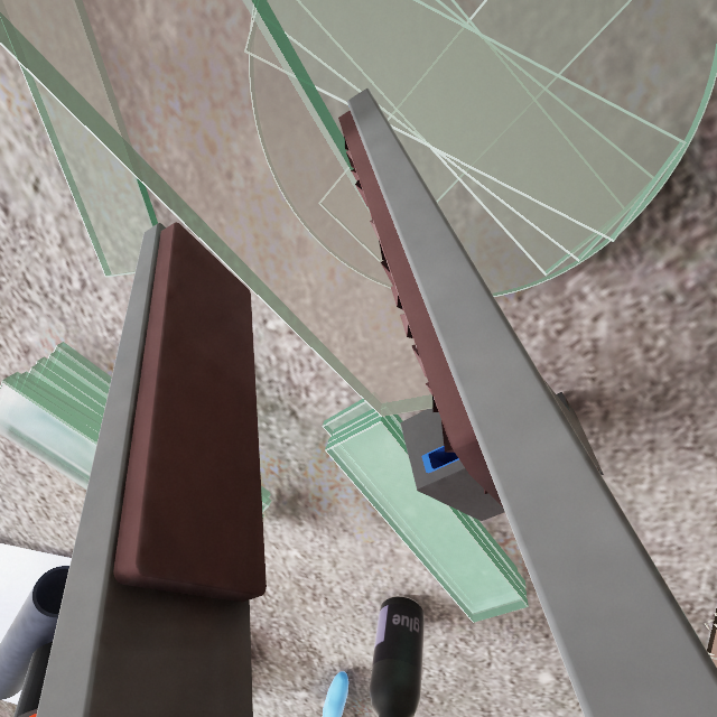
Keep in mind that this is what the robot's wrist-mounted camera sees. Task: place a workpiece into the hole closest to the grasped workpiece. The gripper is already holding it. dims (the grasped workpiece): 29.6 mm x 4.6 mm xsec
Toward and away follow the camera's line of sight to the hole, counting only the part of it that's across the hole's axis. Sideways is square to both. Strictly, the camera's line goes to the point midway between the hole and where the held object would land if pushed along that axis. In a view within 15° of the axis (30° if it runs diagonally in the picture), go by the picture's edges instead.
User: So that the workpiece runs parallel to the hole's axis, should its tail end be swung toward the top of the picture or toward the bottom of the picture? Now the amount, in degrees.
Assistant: Down, 8 deg

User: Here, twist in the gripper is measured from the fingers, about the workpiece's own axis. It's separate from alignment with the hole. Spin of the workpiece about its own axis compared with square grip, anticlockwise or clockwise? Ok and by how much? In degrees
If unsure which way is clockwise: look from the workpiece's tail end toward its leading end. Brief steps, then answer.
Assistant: Across its leading end, its midline runs from x=381, y=410 to x=483, y=392
Square in the fingers, that would run from x=382, y=422 to x=480, y=380
So it's rolled about 15° clockwise
Final answer: Clockwise, 15 deg

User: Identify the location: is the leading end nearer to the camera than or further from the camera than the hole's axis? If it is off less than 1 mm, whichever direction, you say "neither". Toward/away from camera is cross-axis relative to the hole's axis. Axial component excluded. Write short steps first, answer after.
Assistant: Leading end at x=429, y=402, hole at x=473, y=442
Gap along the axis ≈ 21.1 mm
Pushed straight in, it lands at x=463, y=427
Its miss has a component of 16.8 px further from the camera
Scale that way ≈ 2.94 px/mm
Offset = 16.8 / 2.94 = 5.7 mm
Final answer: Further

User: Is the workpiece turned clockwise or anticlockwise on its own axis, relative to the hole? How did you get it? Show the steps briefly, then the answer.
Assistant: Across its leading end, its midline runs from x=381, y=410 to x=483, y=392
Matched to the hole, that would run from x=382, y=421 to x=480, y=381
So it's rolled about 14° clockwise
Final answer: Clockwise

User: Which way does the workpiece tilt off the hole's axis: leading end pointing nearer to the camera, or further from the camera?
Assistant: Further

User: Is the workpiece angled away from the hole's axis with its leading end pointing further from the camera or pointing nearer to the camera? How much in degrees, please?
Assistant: Further, 5 deg

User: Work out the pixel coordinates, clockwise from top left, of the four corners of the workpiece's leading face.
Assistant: x=381, y=403, x=482, y=384, x=484, y=400, x=381, y=418

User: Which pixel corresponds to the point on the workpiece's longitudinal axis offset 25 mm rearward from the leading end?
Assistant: x=393, y=356

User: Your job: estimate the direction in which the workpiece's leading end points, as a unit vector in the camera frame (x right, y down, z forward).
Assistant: [0.46, 0.50, 0.73]
